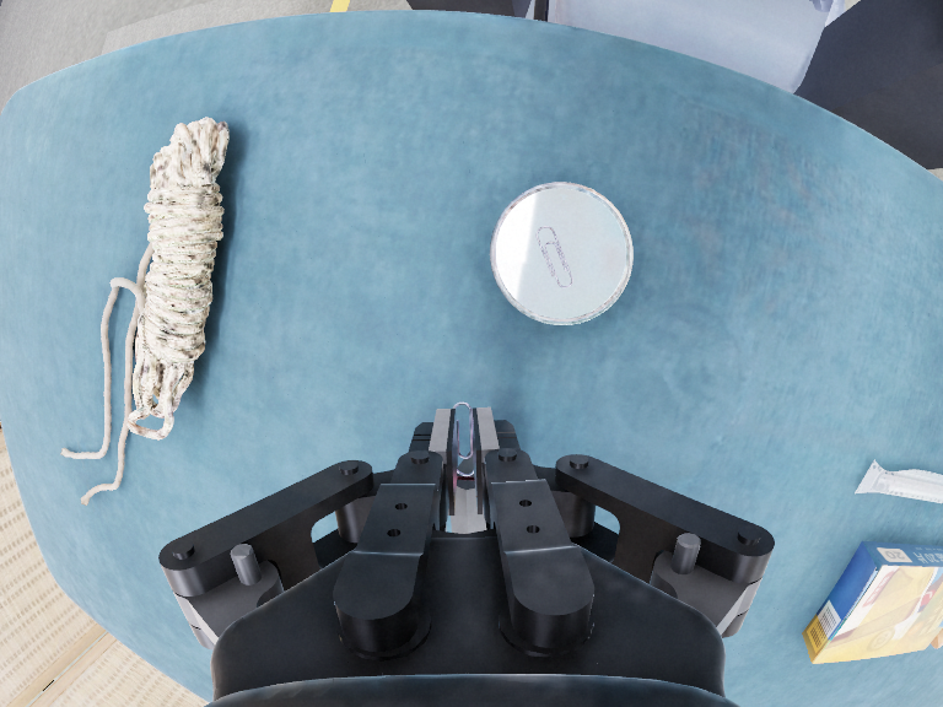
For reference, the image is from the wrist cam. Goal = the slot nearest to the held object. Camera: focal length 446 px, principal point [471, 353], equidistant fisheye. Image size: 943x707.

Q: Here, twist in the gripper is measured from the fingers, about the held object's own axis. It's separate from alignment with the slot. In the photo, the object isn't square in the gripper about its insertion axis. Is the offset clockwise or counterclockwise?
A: Clockwise

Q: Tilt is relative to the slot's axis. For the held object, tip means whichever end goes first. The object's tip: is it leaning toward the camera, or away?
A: toward
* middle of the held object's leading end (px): [465, 476]
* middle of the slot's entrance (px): [470, 478]
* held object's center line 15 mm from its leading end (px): [464, 438]
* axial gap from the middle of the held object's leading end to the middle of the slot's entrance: 1 mm
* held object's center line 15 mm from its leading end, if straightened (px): [464, 440]
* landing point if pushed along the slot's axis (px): [465, 479]
